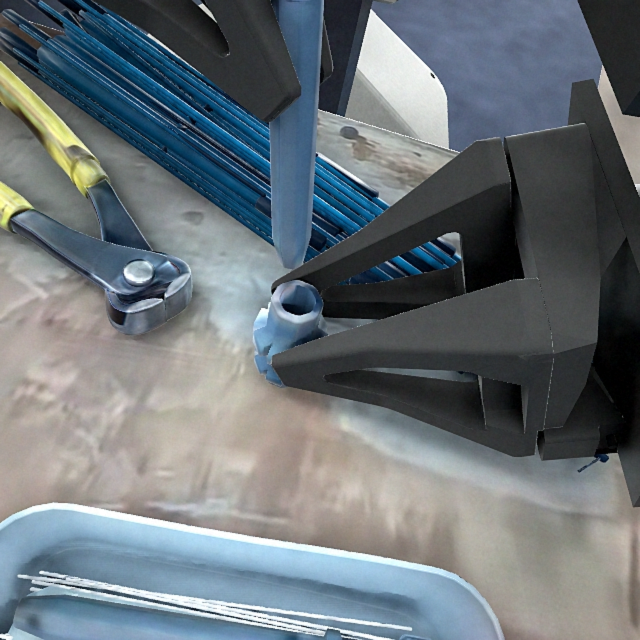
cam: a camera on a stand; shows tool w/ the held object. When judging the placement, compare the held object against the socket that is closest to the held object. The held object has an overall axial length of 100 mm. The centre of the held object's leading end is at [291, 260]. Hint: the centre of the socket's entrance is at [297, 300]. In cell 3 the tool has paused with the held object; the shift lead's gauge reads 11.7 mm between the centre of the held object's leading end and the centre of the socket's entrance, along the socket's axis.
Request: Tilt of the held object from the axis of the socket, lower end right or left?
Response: right

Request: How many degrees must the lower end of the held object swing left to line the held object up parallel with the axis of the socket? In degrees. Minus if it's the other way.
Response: +7

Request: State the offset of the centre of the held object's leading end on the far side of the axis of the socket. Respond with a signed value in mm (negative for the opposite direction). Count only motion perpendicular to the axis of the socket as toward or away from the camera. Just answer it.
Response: +4

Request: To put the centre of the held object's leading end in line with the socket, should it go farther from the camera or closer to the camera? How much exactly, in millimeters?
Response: 4 mm closer

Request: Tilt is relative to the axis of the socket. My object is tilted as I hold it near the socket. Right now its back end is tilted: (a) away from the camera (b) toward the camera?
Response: a

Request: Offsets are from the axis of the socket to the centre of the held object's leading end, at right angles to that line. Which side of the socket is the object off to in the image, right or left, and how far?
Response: Left, 4 mm
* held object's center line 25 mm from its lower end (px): [292, 188]
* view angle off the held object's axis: 45°
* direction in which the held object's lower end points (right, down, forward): [-0.05, 0.63, 0.77]
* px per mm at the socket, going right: 3.5
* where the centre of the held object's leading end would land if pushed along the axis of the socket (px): [286, 285]
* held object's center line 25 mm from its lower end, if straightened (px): [304, 196]
